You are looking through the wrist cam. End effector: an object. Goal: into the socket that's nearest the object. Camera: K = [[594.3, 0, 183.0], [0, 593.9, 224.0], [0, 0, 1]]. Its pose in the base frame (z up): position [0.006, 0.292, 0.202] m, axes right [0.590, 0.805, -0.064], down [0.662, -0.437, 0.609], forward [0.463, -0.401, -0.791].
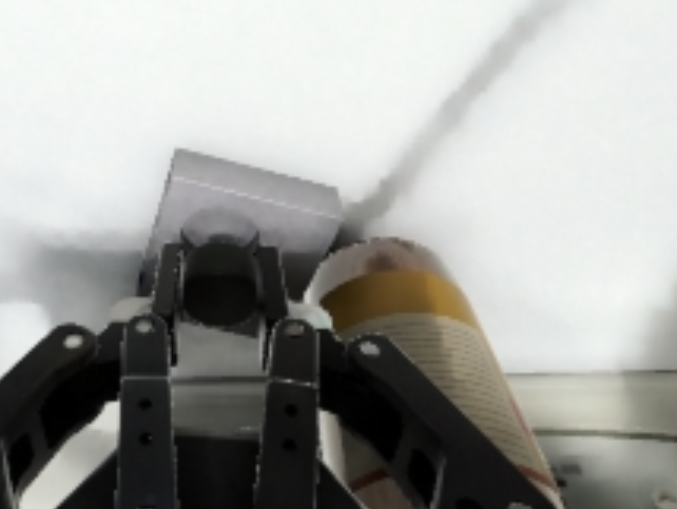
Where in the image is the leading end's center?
x=219, y=271
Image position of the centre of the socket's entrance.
x=219, y=238
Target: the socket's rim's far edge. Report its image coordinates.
x=218, y=268
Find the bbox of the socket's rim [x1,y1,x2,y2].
[180, 206, 258, 268]
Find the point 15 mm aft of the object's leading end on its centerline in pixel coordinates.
x=219, y=302
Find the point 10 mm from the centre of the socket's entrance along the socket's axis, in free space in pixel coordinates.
x=219, y=255
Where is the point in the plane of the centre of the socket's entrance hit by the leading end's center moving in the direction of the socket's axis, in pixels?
x=220, y=243
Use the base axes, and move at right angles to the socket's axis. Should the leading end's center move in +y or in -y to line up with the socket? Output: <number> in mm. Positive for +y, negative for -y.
0.9
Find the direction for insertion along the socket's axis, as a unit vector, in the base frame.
[0.00, 0.00, -1.00]
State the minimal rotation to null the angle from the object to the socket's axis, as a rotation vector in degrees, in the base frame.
[-1, -2, 0]
